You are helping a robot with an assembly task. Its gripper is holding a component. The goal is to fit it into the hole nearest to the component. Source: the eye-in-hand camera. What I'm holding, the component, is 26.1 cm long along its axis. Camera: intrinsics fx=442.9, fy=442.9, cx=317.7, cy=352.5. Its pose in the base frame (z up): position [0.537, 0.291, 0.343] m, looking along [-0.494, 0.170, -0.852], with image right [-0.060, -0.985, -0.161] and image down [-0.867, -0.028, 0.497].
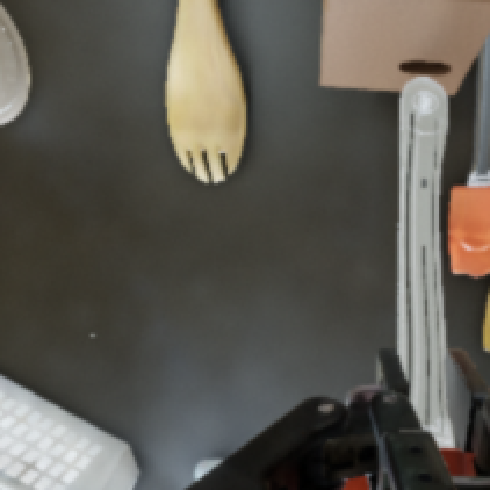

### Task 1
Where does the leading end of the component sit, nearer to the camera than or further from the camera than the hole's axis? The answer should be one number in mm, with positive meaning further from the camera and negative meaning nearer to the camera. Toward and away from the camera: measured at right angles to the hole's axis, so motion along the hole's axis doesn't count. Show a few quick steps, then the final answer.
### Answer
Leading end at [423, 80], hole at [425, 68]
Gap along the axis ≈ 5.8 mm
Pushed straight in, it lands at [424, 69]
Its miss has a component of 1.1 px further from the camera
Scale that way ≈ 1.42 px/mm
Offset = 1.1 / 1.42 = 0.8 mm
Answer: 0.8

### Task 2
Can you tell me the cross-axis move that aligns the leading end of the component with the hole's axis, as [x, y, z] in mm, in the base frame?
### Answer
[0.5, -0.5, 0.7]

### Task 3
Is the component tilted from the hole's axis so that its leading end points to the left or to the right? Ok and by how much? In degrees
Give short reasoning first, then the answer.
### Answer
Leading end at [423, 80]
50 mm back along its center line: [422, 165]
If it were straight, that would be at [421, 180]
The difference has a component of 0.9 px to the right
At about 2.2 px/mm, that's 0.9 / 2.2 = 0.4 mm
Its rear end leans asin(0.4 / 50) = 0° that way
Answer: 0 degrees

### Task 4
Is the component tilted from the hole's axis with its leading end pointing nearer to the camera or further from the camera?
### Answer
Further

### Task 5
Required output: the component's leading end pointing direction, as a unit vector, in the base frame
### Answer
[0.67, 0.00, -0.74]
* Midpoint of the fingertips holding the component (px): [420, 372]
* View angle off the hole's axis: 54 degrees
